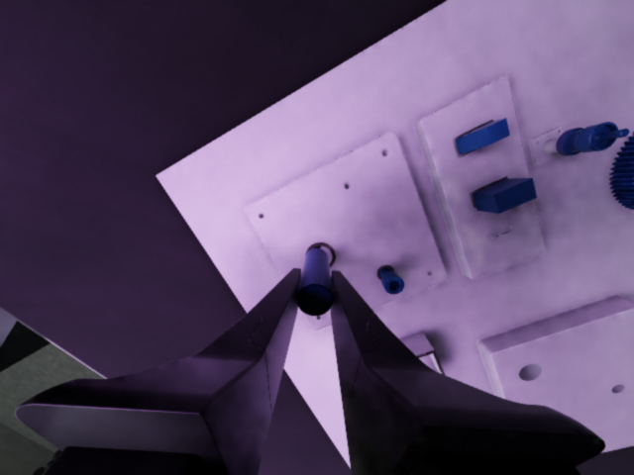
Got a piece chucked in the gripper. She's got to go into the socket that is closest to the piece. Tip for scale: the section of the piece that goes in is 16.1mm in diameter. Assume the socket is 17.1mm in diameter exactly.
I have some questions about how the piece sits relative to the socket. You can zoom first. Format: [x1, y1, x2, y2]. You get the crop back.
[260, 210, 360, 310]
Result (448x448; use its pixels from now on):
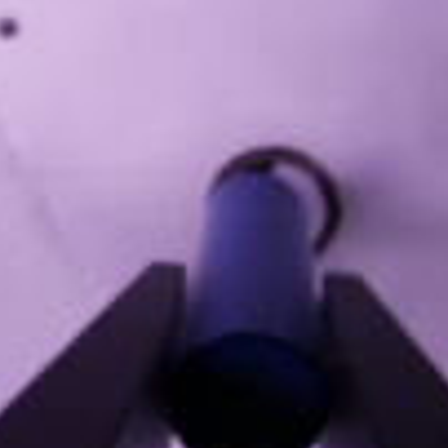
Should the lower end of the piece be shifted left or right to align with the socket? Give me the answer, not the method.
Right
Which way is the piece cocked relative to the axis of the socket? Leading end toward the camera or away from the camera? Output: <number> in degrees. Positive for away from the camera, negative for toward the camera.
-0.1
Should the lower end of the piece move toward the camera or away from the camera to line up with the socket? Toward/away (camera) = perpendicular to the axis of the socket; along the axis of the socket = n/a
Away
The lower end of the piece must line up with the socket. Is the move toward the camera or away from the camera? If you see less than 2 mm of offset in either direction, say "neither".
neither
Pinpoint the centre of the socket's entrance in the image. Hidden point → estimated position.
(272, 212)
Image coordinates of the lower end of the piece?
(256, 220)
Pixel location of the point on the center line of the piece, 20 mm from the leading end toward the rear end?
(254, 277)
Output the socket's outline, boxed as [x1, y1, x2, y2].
[220, 161, 325, 260]
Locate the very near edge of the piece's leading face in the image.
(259, 170)
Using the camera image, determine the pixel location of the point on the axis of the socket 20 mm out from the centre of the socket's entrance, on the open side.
(269, 263)
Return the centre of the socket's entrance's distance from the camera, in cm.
14.0 cm
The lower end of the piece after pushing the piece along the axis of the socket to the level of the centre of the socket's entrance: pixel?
(258, 203)
